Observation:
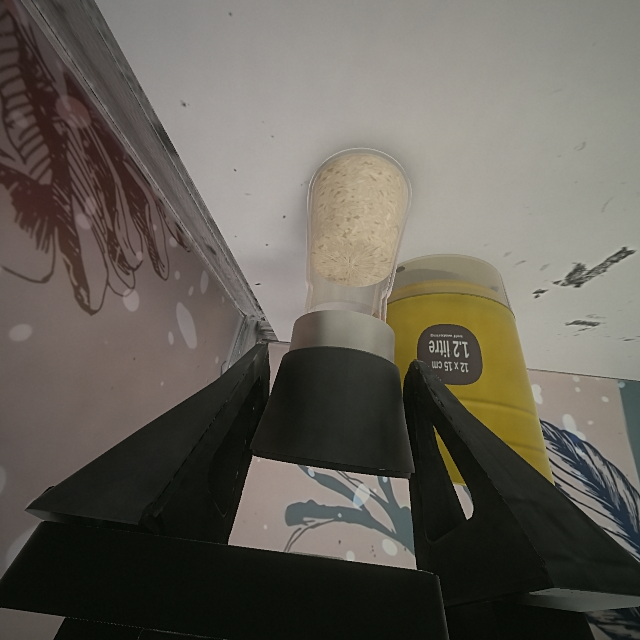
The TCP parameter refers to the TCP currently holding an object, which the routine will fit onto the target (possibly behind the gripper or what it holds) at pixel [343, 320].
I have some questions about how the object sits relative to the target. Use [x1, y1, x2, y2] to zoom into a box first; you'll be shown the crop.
[210, 280, 470, 540]
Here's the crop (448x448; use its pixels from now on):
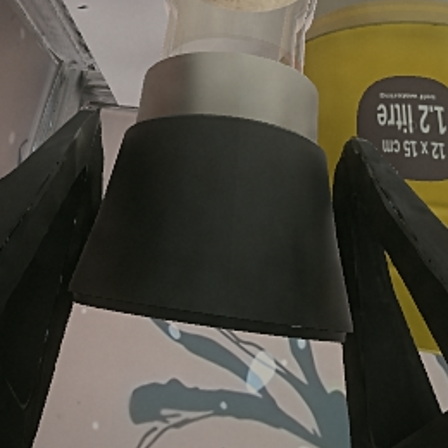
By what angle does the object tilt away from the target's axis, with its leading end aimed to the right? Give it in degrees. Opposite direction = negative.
-1
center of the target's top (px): [230, 69]
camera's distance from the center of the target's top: 13.8 cm
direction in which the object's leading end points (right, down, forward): [0.13, -0.90, 0.42]
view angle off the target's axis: 64°
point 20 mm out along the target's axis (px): [222, 136]
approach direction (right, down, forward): [0.14, -0.89, 0.43]
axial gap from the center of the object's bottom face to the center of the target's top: 7.5 mm
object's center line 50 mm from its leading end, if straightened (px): [205, 291]
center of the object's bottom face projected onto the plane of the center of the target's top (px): [232, 66]
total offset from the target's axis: 1.8 mm
